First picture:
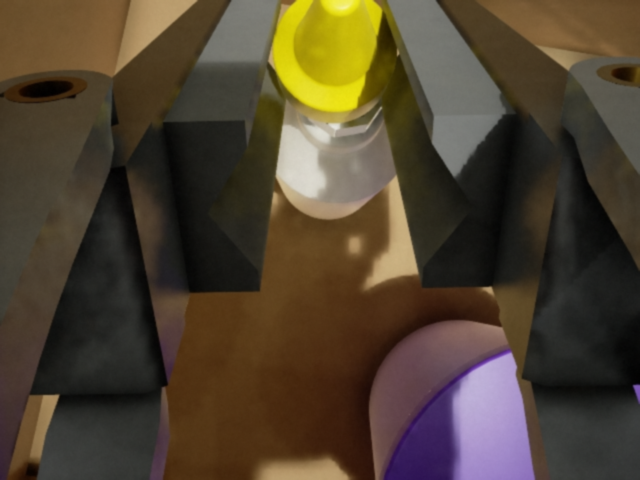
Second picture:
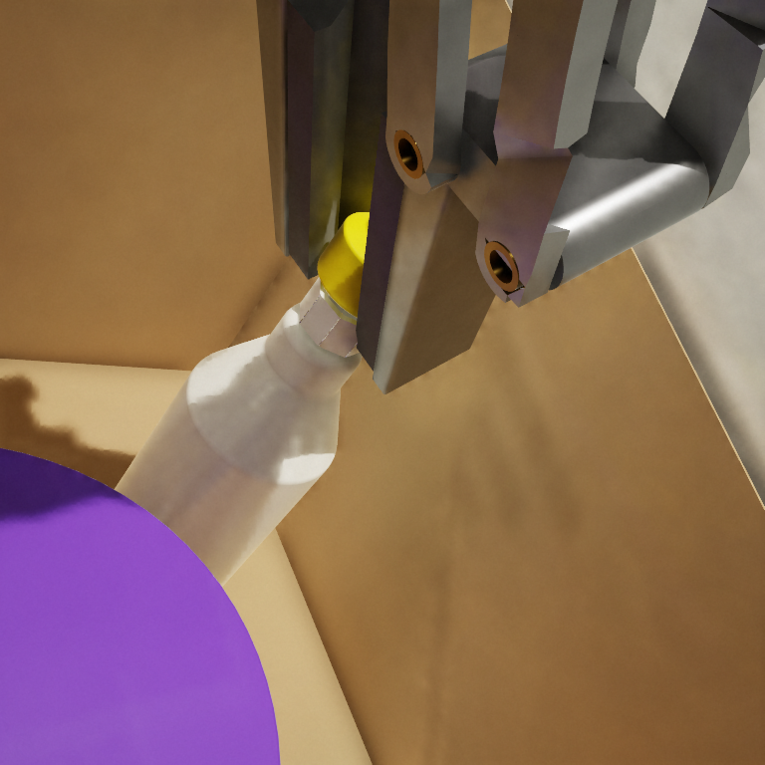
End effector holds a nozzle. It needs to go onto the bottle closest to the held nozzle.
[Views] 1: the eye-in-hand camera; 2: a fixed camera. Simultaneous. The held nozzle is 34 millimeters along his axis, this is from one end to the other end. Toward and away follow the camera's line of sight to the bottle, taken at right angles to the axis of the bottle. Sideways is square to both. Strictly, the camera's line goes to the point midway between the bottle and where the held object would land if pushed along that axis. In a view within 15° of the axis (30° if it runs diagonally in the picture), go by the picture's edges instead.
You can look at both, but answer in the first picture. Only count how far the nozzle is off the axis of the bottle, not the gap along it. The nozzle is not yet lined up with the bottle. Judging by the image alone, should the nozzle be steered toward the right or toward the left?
Toward the right
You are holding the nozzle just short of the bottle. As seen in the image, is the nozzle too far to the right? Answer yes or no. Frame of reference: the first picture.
No
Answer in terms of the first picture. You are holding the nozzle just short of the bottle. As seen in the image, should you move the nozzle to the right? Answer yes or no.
Yes
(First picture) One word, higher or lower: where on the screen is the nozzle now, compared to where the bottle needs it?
higher
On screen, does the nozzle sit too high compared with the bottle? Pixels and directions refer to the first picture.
Yes
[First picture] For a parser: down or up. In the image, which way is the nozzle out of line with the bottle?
up
